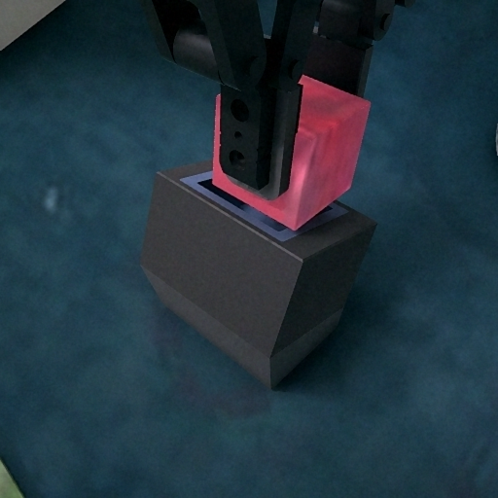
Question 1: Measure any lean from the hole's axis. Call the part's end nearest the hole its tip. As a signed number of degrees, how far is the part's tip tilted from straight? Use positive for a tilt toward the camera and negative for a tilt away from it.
-13°
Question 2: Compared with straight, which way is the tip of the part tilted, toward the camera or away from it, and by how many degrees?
Away from the camera, 13°
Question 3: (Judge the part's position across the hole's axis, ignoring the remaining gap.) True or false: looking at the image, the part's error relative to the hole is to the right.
True
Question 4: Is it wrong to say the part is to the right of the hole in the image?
No
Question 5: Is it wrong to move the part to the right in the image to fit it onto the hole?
Yes
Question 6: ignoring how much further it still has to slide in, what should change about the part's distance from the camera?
make it farther
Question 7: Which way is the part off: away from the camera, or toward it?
toward
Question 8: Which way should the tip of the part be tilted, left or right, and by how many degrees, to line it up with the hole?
Left, 7 degrees
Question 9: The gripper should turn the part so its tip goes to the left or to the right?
So the tip goes to the left.
